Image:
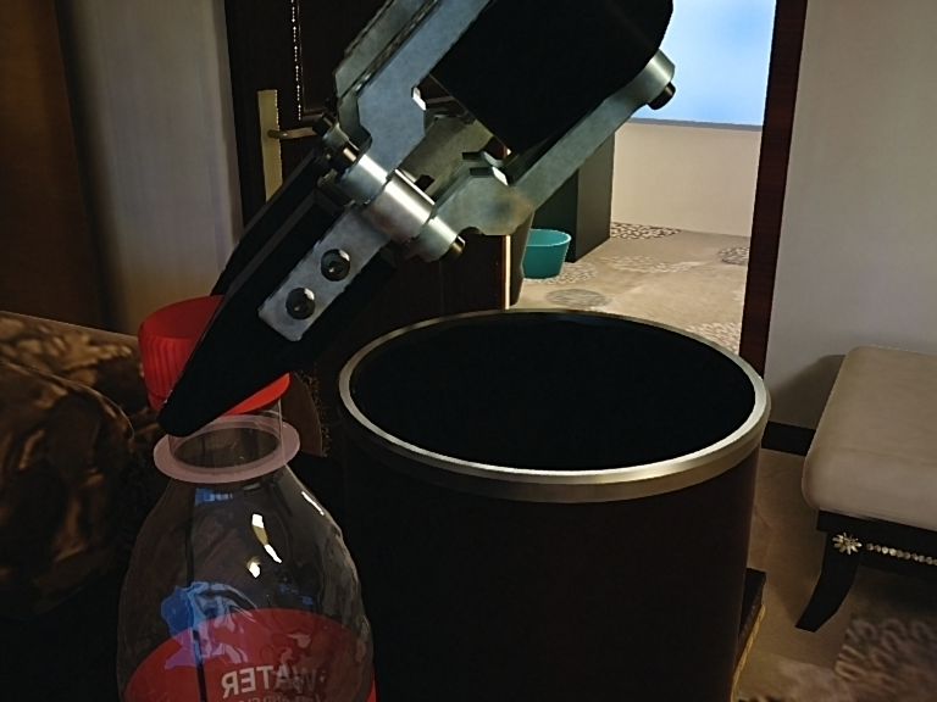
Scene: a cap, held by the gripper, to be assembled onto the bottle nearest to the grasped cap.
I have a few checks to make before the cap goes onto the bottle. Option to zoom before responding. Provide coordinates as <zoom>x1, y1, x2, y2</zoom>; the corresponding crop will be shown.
<zoom>120, 280, 410, 570</zoom>
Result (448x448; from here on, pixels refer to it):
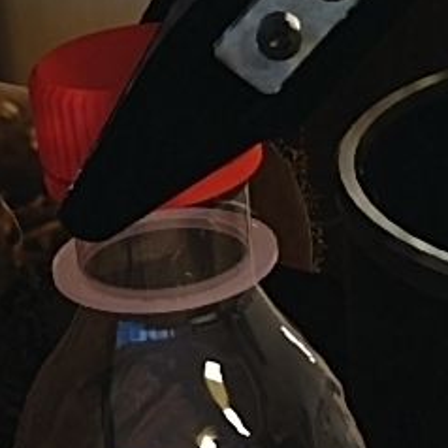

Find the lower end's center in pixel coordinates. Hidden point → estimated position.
(155, 167)

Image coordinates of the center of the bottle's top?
(166, 251)

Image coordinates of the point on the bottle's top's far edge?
(161, 206)

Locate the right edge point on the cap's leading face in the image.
(261, 150)

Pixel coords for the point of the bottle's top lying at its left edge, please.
(50, 264)

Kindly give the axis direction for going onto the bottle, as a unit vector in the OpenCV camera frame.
[0.00, 0.93, 0.36]

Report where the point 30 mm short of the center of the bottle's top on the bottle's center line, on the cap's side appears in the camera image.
(146, 59)

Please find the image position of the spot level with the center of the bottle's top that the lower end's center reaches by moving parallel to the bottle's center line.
(164, 250)

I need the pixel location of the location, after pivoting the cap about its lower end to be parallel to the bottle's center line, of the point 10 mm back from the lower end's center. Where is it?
(149, 102)
